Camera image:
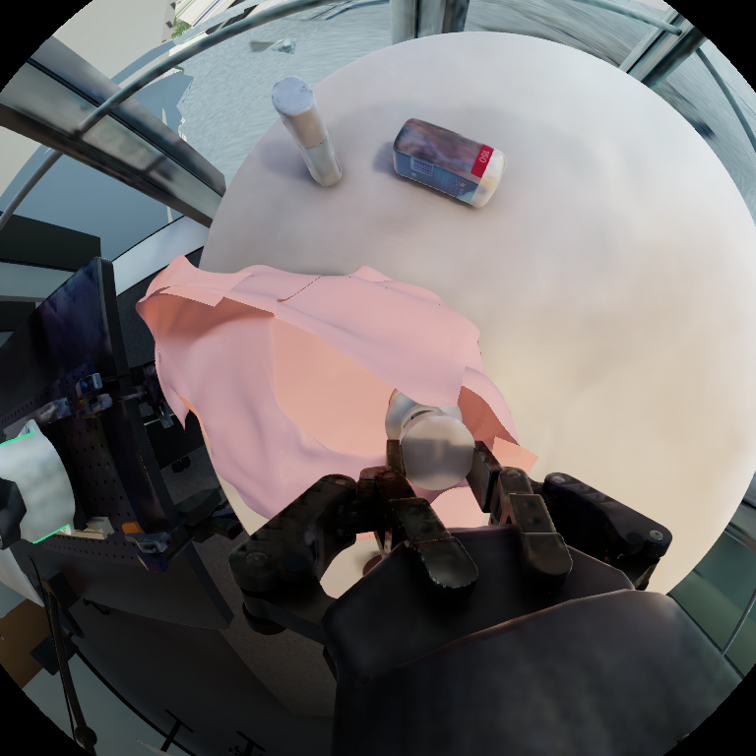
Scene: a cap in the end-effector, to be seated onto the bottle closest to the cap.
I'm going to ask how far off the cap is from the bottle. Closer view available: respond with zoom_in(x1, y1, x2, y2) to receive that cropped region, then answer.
zoom_in(360, 380, 490, 510)
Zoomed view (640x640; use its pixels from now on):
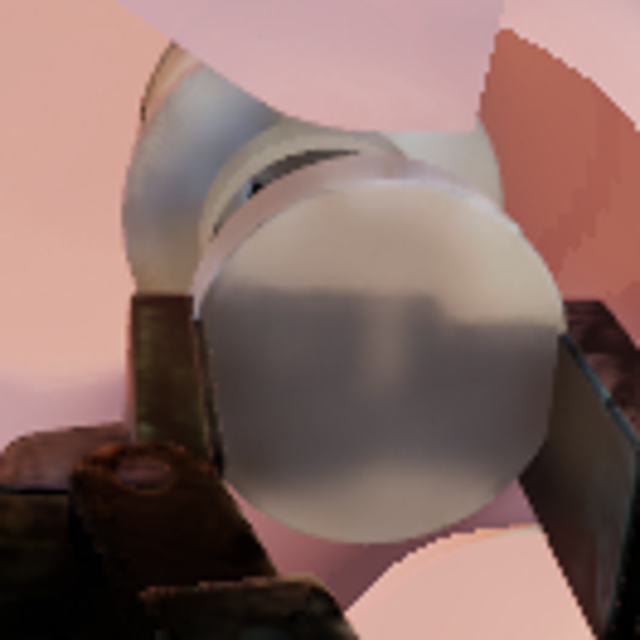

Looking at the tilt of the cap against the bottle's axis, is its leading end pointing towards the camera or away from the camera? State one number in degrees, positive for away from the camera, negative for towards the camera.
0

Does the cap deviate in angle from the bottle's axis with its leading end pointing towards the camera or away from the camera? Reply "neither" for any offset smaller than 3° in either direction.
neither

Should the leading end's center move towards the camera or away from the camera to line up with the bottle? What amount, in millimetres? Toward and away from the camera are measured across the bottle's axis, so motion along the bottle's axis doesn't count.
1.7 mm away

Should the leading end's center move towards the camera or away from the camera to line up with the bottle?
Away

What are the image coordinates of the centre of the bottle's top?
(327, 265)

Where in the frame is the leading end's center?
(365, 332)

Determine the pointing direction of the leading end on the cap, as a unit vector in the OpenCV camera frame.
[0.05, -0.11, 0.99]

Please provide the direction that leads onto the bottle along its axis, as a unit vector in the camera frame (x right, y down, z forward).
[0.06, -0.10, 0.99]

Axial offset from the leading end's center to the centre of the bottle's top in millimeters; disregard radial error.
34.4 mm

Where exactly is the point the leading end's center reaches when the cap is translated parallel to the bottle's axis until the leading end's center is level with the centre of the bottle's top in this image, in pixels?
(336, 249)

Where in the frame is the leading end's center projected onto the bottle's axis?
(354, 351)
